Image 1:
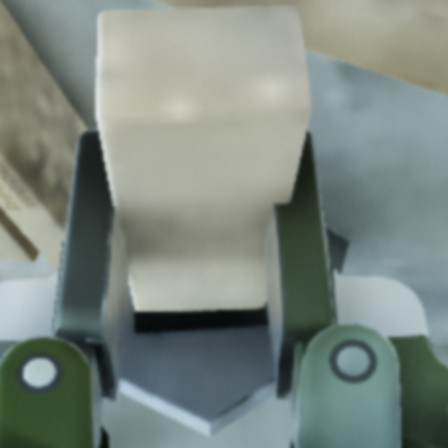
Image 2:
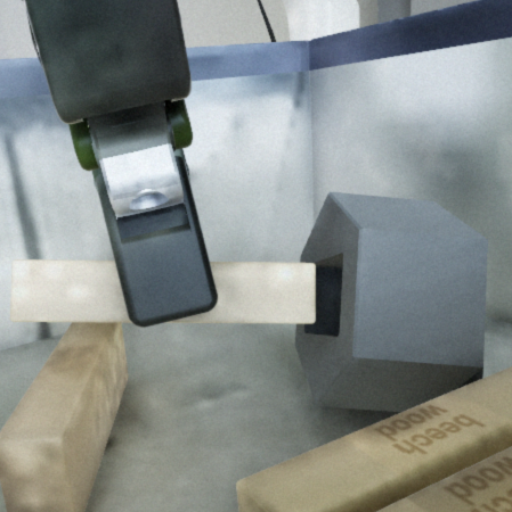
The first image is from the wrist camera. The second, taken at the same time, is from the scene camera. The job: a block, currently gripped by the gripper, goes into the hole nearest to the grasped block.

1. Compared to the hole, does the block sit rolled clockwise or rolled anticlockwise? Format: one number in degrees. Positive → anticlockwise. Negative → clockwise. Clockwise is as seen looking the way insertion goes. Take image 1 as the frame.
-2

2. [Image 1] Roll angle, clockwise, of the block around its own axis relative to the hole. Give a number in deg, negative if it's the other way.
2

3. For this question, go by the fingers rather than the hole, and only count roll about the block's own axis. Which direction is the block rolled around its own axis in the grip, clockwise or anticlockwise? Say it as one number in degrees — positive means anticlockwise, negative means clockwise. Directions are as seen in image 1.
1

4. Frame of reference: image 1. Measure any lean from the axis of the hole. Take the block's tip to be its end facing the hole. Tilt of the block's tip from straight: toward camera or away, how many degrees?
Toward, 4°

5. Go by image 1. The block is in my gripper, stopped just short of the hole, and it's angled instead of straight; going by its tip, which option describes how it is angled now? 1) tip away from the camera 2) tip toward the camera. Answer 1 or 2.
2
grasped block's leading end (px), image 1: (198, 274)
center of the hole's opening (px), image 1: (200, 279)
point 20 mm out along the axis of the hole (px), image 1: (198, 250)
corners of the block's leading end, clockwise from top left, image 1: (134, 240), (261, 236), (265, 309), (133, 313)
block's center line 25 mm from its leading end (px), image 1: (195, 225)
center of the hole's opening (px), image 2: (321, 297)
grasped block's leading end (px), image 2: (302, 293)
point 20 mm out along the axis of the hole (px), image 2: (248, 291)
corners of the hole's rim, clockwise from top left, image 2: (308, 265), (343, 252), (339, 336), (303, 333)
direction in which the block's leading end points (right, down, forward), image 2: [1.00, 0.02, 0.04]
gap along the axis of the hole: 5 mm
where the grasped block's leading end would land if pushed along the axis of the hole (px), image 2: (322, 295)
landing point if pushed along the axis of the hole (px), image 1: (199, 281)

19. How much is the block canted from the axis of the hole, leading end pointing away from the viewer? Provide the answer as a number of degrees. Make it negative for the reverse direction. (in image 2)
0
